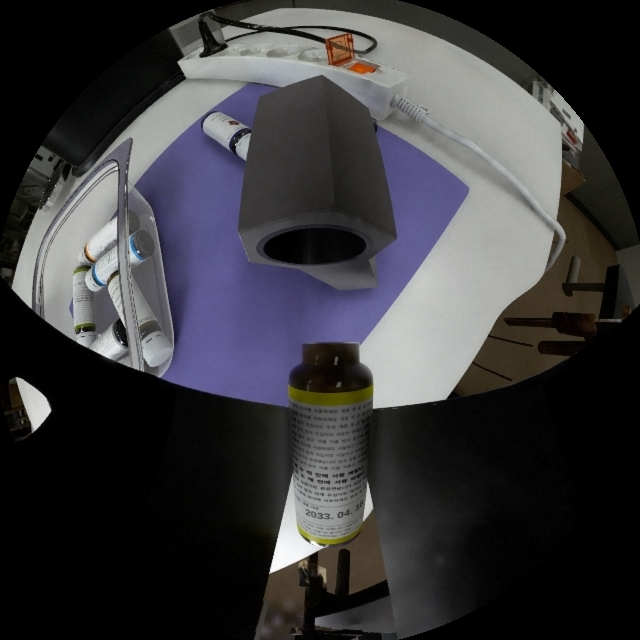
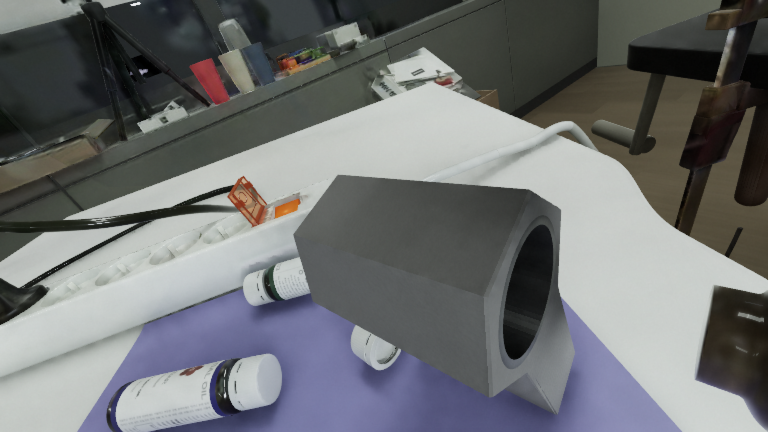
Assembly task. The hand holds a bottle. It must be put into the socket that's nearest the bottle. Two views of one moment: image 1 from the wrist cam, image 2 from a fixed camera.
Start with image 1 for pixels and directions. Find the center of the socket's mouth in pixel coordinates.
(314, 249)
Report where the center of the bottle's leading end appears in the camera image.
(330, 343)
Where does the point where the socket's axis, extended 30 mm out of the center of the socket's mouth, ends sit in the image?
(319, 357)
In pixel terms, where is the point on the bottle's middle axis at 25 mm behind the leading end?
(330, 427)
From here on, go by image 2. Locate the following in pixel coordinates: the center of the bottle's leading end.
(704, 331)
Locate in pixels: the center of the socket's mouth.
(531, 291)
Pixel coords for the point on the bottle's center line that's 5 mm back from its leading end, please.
(749, 344)
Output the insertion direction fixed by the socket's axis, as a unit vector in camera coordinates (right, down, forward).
[-0.73, -0.14, 0.67]
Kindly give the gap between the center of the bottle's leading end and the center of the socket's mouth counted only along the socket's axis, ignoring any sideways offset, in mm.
26.3
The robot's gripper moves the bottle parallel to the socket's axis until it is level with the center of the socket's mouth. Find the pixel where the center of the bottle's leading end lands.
(537, 286)
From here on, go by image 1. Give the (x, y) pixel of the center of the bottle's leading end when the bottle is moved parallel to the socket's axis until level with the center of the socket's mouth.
(326, 251)
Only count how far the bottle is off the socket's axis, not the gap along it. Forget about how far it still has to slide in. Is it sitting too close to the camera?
No
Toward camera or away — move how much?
1.7 mm toward the camera.
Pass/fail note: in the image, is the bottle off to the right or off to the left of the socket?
Off to the right
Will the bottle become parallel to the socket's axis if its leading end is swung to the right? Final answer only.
no
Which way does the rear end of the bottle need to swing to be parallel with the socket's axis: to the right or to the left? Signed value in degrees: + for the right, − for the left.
2
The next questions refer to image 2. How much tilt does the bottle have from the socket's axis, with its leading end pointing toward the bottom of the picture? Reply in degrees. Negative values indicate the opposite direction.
-1
